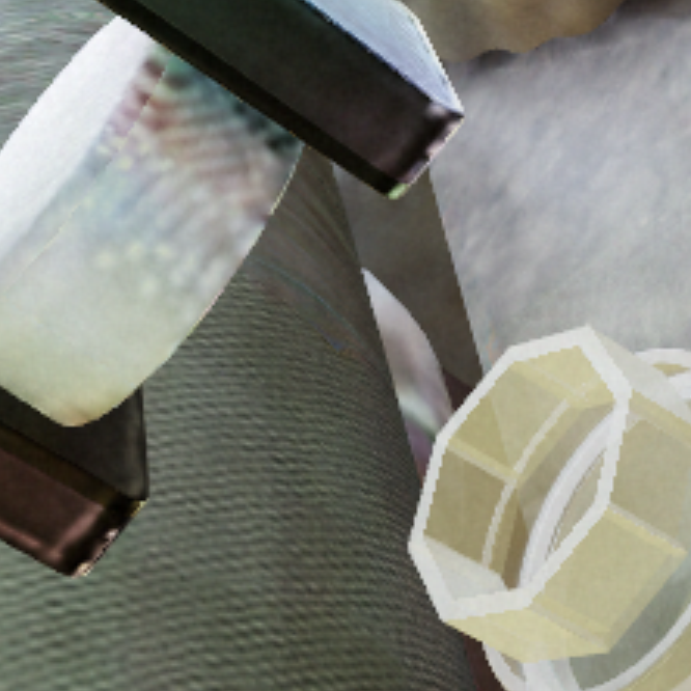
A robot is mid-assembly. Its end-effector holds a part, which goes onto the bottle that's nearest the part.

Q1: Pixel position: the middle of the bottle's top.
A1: (517, 469)

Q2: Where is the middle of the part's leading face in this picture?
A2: (185, 240)

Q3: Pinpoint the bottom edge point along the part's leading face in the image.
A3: (60, 423)

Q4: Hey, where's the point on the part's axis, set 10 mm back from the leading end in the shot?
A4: (56, 155)

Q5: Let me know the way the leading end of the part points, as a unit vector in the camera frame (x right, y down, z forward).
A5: [0.73, 0.59, 0.34]

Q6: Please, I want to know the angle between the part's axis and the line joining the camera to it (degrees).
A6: 75

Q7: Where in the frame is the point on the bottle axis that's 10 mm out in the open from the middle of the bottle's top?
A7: (408, 407)

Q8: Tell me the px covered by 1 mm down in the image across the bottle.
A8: 15.2

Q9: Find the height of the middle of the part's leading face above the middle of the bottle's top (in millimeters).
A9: 27.4

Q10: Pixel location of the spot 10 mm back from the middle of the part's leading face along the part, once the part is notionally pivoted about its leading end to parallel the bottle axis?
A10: (58, 166)

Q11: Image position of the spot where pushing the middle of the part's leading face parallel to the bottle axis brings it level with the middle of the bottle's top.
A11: (491, 419)

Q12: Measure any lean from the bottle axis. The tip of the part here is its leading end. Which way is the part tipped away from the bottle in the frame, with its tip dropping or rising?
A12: dropping

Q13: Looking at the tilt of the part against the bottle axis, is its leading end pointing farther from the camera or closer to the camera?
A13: closer

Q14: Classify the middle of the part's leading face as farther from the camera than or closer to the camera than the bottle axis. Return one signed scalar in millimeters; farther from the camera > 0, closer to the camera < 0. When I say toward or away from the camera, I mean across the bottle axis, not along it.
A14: 5.7

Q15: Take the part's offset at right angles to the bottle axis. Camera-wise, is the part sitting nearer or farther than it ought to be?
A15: farther

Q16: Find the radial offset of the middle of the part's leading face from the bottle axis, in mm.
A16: 6.0
